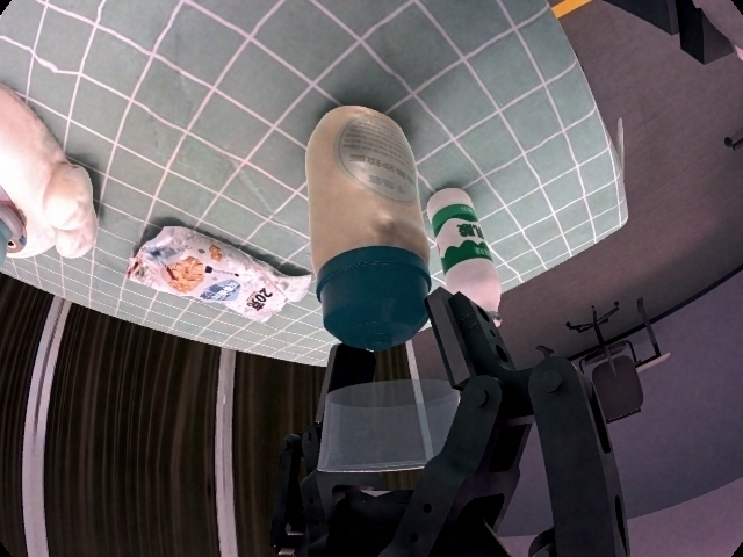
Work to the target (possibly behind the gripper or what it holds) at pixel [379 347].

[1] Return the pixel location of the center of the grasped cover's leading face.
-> (392, 396)

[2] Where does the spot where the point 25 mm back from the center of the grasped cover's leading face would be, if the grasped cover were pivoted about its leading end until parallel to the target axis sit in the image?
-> (399, 463)

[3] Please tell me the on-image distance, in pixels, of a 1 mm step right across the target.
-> 2.6

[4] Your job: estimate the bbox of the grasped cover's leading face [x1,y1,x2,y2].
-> [326, 378, 458, 407]

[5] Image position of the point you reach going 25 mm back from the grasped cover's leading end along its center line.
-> (397, 463)

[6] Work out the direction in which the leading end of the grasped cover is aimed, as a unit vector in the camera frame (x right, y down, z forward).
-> [-0.05, -0.84, 0.55]

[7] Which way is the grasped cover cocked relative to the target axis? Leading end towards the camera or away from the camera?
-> away

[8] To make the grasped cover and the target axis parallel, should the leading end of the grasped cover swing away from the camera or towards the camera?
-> towards

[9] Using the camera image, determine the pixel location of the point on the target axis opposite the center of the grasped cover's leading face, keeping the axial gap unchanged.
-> (384, 397)

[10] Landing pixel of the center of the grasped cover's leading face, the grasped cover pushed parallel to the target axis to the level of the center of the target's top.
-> (386, 346)

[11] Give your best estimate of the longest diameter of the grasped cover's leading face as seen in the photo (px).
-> 133 px

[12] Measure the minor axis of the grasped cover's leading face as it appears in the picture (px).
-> 27 px
